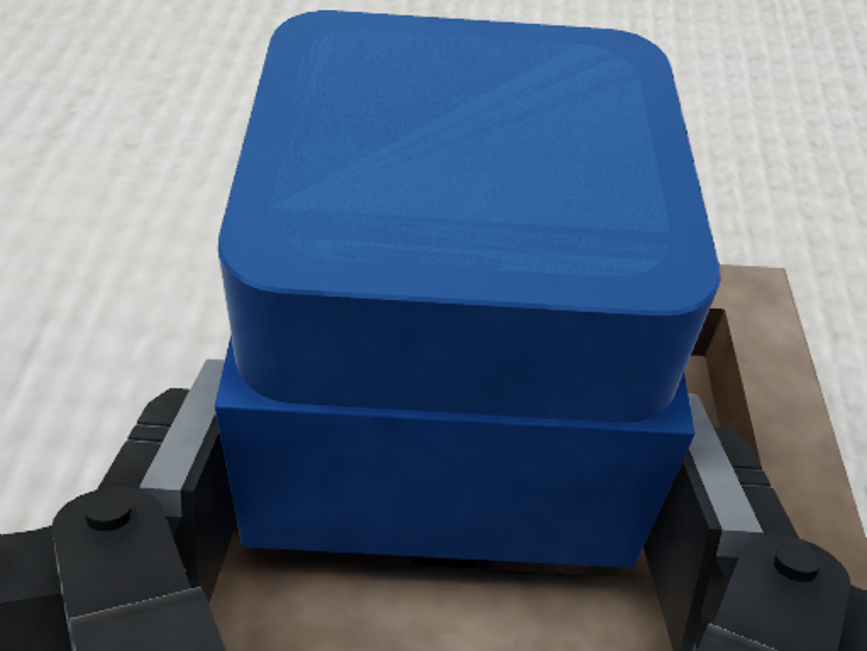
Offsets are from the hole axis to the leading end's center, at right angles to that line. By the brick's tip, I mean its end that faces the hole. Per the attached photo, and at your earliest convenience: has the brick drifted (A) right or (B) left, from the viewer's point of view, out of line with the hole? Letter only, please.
B
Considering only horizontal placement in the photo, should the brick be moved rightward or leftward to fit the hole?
It should be moved rightward.
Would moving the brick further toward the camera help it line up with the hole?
No
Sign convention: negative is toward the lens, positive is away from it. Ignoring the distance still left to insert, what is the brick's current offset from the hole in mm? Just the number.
-8
